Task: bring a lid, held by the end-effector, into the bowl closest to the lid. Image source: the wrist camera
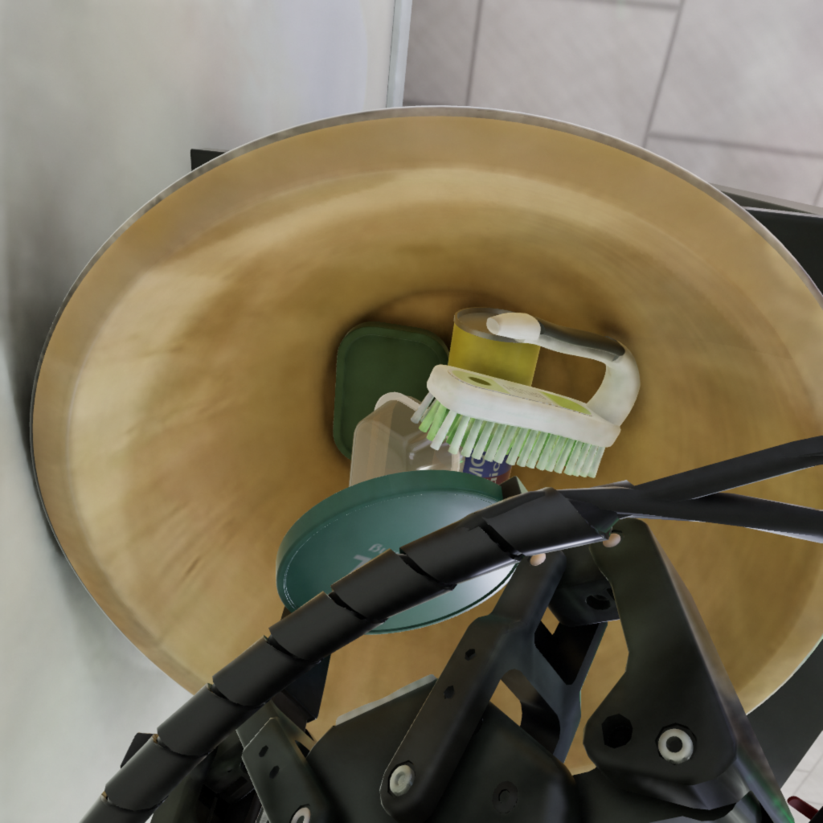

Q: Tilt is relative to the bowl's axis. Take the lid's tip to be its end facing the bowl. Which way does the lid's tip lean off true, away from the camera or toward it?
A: Toward
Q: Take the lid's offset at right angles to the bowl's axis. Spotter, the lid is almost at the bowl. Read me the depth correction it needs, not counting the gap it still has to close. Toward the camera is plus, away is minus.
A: -19 mm
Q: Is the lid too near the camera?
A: Yes
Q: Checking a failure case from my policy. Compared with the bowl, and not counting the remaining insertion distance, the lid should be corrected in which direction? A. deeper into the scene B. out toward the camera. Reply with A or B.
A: A
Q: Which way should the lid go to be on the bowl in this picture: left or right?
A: right
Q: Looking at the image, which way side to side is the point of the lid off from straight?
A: Left
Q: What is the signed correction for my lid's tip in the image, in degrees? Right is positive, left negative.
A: 20°
